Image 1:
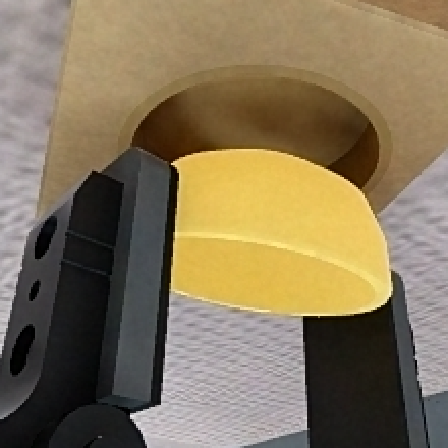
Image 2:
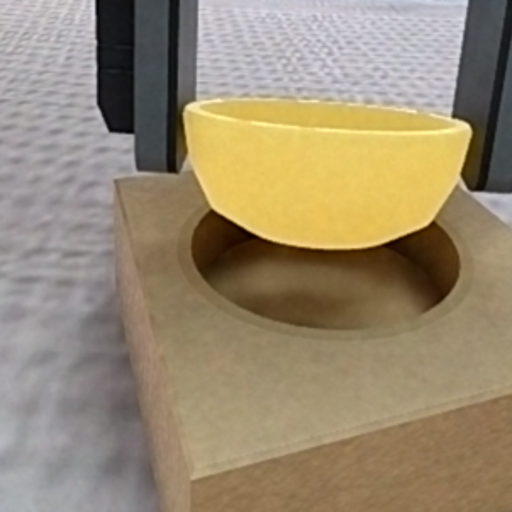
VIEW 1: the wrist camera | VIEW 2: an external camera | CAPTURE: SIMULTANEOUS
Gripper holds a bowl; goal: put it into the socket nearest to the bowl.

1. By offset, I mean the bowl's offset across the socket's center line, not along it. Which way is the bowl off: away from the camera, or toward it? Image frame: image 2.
toward

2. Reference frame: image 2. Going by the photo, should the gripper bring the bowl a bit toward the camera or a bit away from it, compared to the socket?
A bit away from the camera, 2 mm.

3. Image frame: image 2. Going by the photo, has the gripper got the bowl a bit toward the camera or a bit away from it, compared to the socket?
A bit toward the camera, 2 mm.

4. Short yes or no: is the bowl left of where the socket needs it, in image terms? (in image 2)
Yes

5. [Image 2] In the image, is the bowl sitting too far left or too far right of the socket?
Left

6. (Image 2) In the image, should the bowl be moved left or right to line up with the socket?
Right

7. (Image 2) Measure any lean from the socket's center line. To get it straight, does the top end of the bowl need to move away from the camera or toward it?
Toward

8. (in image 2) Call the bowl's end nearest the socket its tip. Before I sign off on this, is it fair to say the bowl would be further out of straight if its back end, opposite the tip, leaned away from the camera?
Yes
